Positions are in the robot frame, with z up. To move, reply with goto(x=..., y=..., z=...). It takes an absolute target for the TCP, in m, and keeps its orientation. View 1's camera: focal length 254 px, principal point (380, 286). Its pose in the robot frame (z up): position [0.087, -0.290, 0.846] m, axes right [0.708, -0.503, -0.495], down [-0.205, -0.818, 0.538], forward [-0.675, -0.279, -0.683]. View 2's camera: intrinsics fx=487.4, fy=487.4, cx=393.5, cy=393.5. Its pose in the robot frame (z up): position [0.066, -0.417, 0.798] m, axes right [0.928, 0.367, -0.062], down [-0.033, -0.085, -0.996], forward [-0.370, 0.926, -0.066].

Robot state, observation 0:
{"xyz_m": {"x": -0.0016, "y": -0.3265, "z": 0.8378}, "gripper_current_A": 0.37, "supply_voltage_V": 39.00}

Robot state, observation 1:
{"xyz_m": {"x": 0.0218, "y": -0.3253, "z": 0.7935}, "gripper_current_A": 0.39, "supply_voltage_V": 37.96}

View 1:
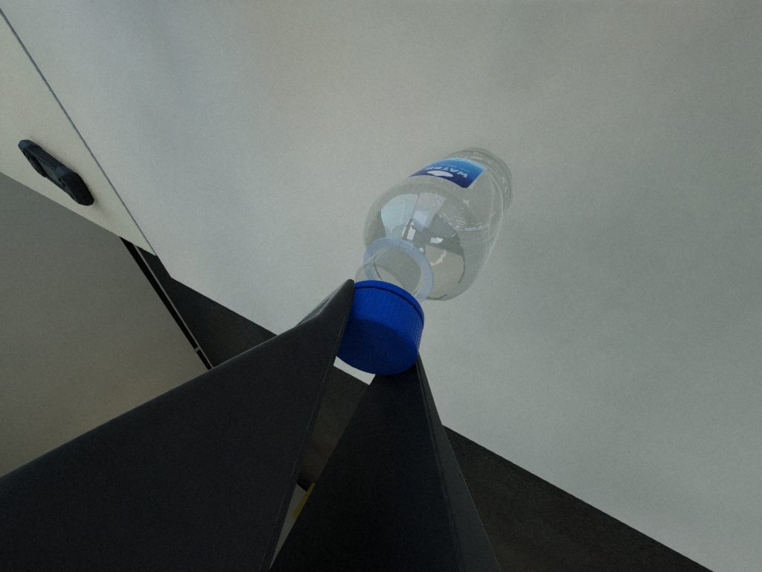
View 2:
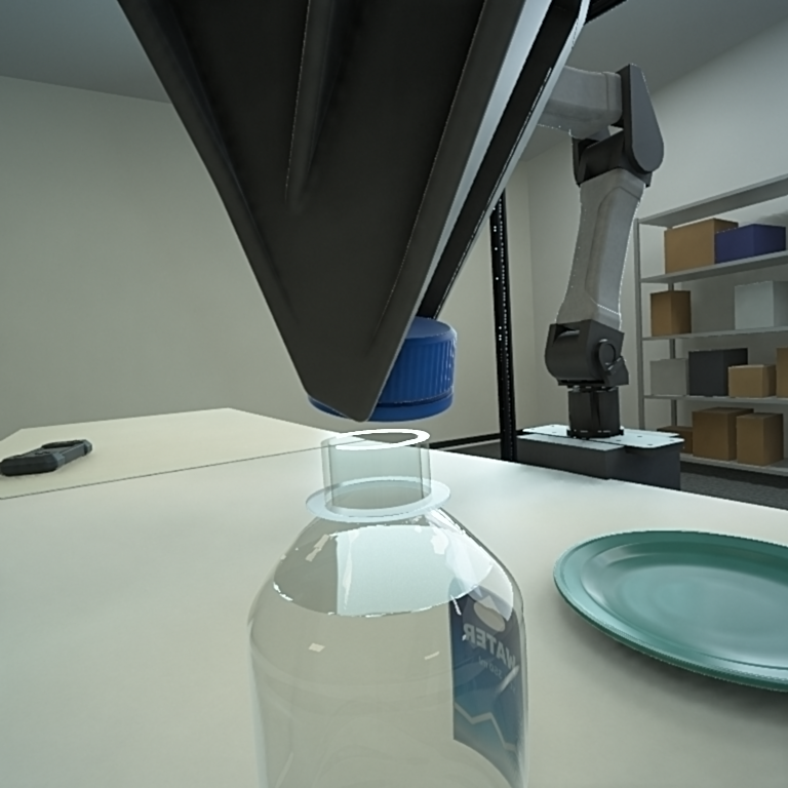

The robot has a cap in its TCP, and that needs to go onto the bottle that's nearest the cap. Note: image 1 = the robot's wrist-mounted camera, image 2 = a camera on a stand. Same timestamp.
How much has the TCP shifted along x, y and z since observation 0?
{"x": 0.0234, "y": 0.0012, "z": -0.0443}
